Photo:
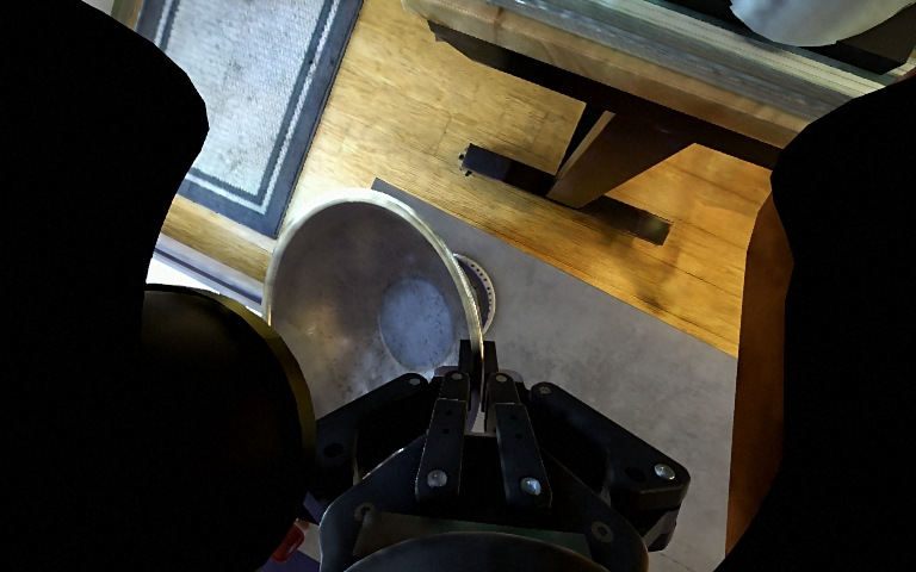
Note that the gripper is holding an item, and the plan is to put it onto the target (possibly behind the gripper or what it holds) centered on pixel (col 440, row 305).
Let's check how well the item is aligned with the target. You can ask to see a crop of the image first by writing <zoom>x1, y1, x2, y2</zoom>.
<zoom>320, 170, 550, 400</zoom>
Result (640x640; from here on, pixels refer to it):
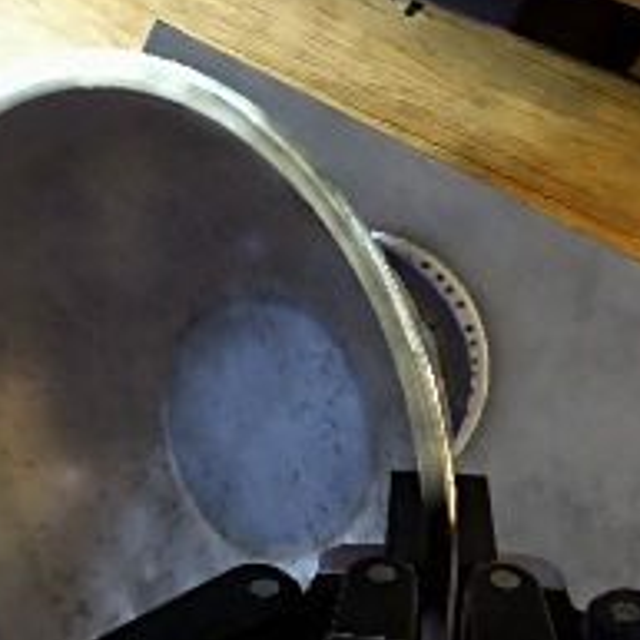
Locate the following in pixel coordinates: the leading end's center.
(261, 418)
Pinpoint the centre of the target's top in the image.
(334, 374)
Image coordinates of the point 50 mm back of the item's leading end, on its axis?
(148, 450)
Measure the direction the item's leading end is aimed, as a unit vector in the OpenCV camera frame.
[0.49, -0.08, 0.87]
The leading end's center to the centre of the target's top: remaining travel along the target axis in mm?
Can't tell exactly when looking along the axis: roughly 6 to 39 mm. A look from the side would help.
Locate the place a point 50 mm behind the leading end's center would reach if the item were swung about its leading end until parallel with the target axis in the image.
(214, 456)
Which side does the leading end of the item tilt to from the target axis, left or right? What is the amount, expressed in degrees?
right, 23°
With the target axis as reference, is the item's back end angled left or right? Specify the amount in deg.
left, 23°
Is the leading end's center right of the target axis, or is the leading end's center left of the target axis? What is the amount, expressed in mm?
left, 17.8 mm
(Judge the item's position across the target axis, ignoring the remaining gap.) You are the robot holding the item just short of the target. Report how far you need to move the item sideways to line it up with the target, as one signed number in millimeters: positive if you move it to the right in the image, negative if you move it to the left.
+17.8 mm
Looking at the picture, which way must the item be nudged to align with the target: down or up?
Up
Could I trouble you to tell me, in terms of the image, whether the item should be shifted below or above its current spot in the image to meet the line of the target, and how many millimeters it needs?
Above, 9.2 mm
